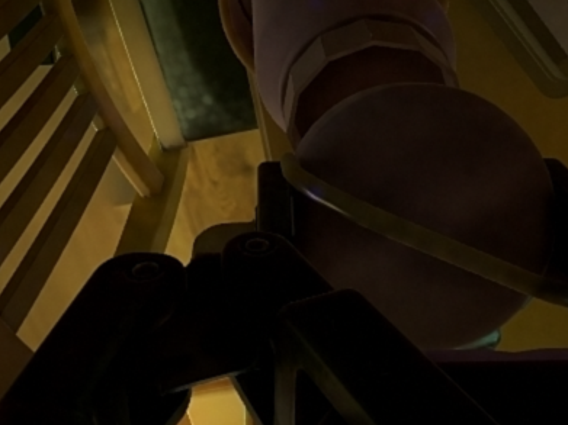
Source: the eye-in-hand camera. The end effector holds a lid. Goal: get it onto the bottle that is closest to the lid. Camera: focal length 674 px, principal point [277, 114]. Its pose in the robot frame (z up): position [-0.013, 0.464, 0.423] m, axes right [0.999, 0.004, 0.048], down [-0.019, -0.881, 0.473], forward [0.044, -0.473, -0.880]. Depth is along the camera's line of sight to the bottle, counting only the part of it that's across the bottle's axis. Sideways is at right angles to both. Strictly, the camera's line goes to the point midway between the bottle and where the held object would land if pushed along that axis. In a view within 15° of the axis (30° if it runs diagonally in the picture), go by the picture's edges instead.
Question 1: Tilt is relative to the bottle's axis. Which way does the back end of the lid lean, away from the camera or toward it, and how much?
Toward the camera, 23.6 degrees.
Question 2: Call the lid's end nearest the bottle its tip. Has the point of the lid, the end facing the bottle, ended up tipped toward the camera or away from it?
Away from it
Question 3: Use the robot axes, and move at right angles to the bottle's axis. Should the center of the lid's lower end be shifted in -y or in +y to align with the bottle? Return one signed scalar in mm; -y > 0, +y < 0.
0
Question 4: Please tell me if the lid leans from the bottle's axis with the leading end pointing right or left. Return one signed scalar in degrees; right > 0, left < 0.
-7.8
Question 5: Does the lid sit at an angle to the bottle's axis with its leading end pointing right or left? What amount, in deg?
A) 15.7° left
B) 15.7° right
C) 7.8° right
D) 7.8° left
D
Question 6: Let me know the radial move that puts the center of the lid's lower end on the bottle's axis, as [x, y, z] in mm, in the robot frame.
[0.5, -0.4, 0.0]
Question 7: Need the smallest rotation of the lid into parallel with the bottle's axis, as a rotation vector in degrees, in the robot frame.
[25, 1, 0]
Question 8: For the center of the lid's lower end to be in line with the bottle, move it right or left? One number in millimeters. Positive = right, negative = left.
0
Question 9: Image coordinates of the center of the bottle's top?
[376, 124]
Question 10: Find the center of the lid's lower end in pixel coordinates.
[405, 205]
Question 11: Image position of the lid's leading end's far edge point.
[453, 316]
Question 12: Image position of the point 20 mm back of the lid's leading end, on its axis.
[425, 224]
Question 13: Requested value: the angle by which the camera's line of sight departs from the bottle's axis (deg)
31.1
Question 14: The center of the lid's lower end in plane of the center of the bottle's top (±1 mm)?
no
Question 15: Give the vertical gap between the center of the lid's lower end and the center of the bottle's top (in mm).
41
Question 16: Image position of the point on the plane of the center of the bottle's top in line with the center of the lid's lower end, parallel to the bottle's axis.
[375, 123]
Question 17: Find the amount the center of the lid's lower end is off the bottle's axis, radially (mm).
1
